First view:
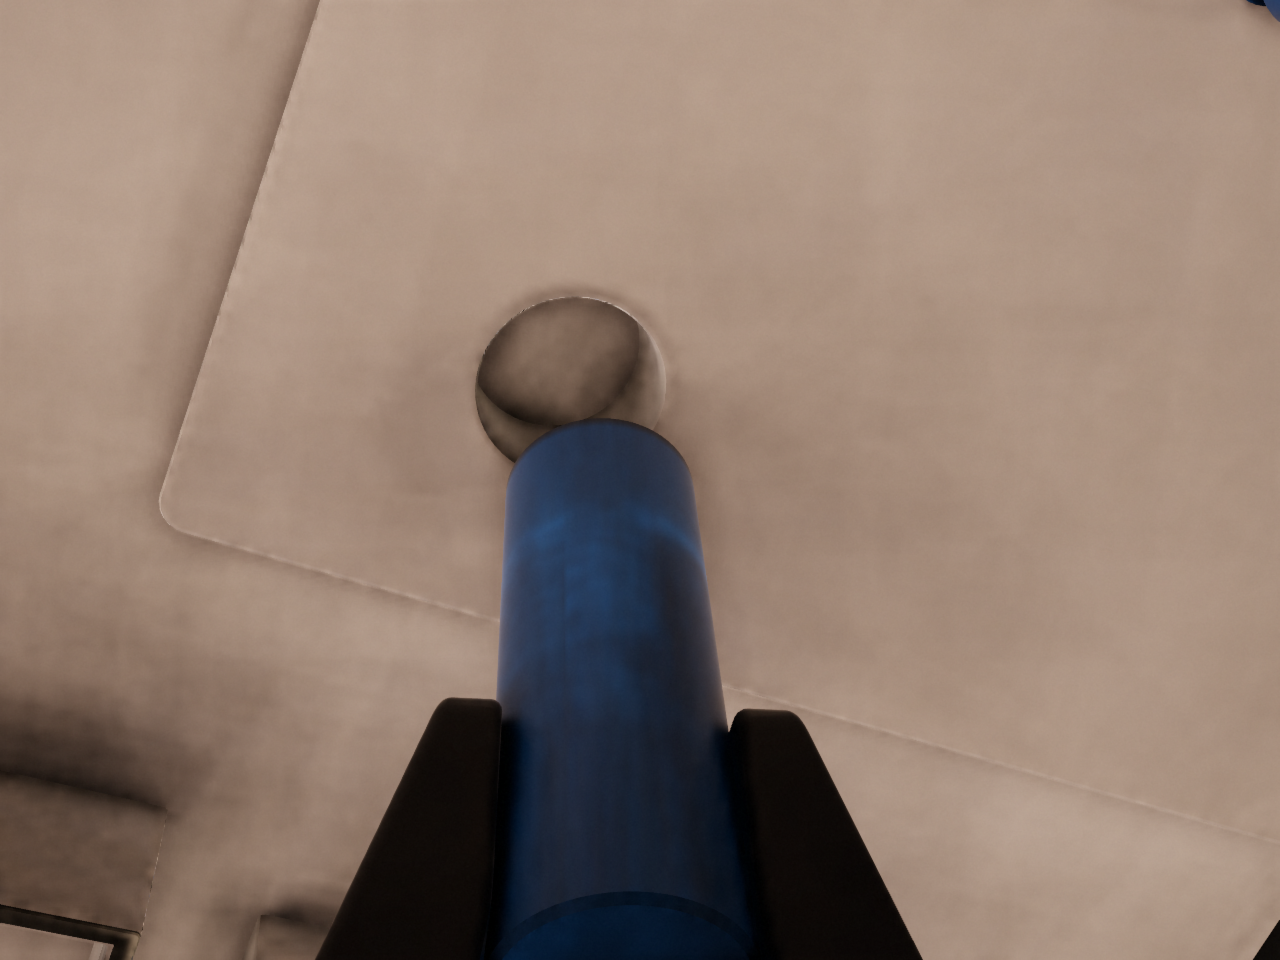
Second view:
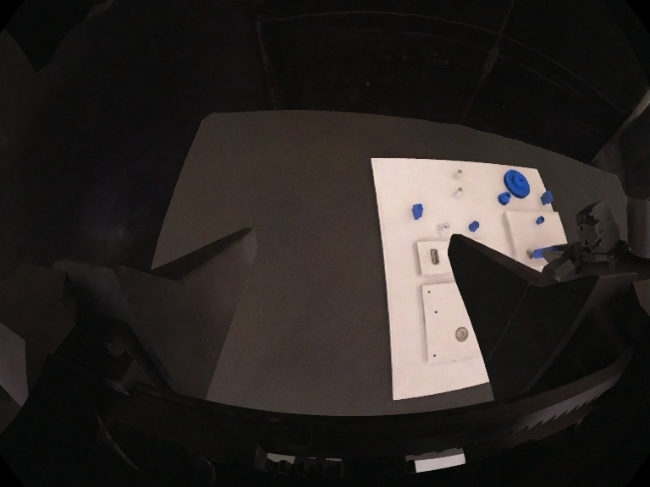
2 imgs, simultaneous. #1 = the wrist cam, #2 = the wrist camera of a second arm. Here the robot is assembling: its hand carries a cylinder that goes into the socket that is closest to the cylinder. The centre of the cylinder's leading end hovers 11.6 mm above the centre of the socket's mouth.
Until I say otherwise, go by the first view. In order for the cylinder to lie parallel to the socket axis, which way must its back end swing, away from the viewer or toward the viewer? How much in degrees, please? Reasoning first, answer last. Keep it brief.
Leading end at (600, 494)
30 mm back along its center line: (612, 749)
If it were straight, that would be at (666, 676)
The difference has a component of 55.8 px away from the viewer
At about 12.54 px/mm, that's 55.8 / 12.54 = 4.4 mm
Its back end leans asin(4.4 / 30) = 8° that way, so its leading end points toward the viewer
So: 8° toward
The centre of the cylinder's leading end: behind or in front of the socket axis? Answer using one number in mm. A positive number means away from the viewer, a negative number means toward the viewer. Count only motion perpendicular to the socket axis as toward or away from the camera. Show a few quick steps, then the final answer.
The first view: leading end at (600, 494), socket at (572, 390)
The second view: leading end at (535, 254), socket at (530, 253)
Let g be the gap along the axis, d the offset away from the first view's camera, and s the offset to the right in the first view
s ≈ -0.9 mm
In the first view it looks 9.1 mm out along the axis: 0.36 g + 0.93 d + 0.01 s = 9.1
In the second view it looks 9.3 mm out along the axis: 0.71 g + 0.29 d + 0.64 s = 9.3
Solving: g = 11.8 mm, d = 5.2 mm
So: 5.2
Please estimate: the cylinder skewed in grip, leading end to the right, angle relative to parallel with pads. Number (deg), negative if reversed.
0
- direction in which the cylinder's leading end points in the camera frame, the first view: [-0.05, -0.57, 0.82]
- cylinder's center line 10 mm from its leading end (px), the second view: (539, 253)
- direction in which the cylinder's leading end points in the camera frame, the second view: [0.05, 0.13, 0.99]
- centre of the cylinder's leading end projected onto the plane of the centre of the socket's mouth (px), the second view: (531, 256)
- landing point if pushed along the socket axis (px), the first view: (581, 444)
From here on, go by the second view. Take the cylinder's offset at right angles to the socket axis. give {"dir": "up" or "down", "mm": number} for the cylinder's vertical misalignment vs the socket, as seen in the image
{"dir": "down", "mm": 5.2}
